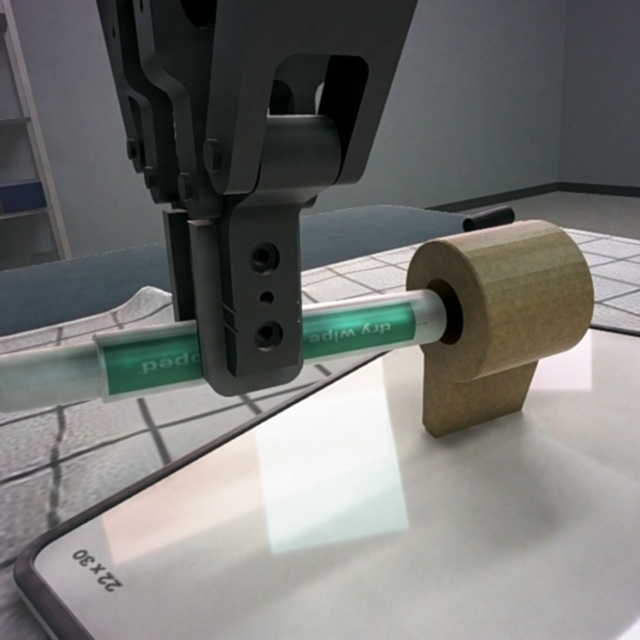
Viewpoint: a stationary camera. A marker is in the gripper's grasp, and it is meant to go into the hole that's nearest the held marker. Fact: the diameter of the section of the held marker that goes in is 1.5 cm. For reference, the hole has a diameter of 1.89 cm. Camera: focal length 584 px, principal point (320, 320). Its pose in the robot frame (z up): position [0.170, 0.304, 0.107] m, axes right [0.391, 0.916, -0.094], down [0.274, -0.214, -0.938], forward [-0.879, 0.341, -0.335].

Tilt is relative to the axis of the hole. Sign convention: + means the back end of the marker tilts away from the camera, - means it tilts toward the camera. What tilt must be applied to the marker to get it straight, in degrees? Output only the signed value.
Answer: +7

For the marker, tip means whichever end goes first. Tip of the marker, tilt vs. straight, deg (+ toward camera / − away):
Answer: -7°

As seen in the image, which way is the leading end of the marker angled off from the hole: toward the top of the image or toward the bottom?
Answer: bottom

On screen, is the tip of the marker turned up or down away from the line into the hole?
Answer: down

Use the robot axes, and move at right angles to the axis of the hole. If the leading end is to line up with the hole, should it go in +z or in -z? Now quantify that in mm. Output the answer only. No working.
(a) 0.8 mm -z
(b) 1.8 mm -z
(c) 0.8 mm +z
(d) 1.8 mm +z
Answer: d

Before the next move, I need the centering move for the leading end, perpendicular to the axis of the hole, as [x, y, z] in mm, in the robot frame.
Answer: [3.7, 0.0, 1.8]

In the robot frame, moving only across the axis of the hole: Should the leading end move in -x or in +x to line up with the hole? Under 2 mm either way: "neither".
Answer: +x

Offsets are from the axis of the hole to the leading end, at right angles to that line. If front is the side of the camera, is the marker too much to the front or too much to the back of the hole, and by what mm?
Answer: Too much to the back, 4.1 mm.

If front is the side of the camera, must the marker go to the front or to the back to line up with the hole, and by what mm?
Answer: To the front, 4.1 mm.

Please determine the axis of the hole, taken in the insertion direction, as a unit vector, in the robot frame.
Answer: [0.00, 1.00, 0.00]

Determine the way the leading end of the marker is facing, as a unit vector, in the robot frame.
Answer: [-0.08, 0.99, -0.11]
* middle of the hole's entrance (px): (442, 311)
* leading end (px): (431, 315)
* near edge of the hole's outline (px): (461, 307)
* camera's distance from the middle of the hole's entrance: 16.4 cm
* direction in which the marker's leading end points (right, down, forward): [0.89, -0.13, 0.44]
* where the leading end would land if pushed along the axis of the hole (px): (435, 314)
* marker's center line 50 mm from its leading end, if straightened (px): (263, 357)
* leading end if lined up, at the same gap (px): (439, 312)
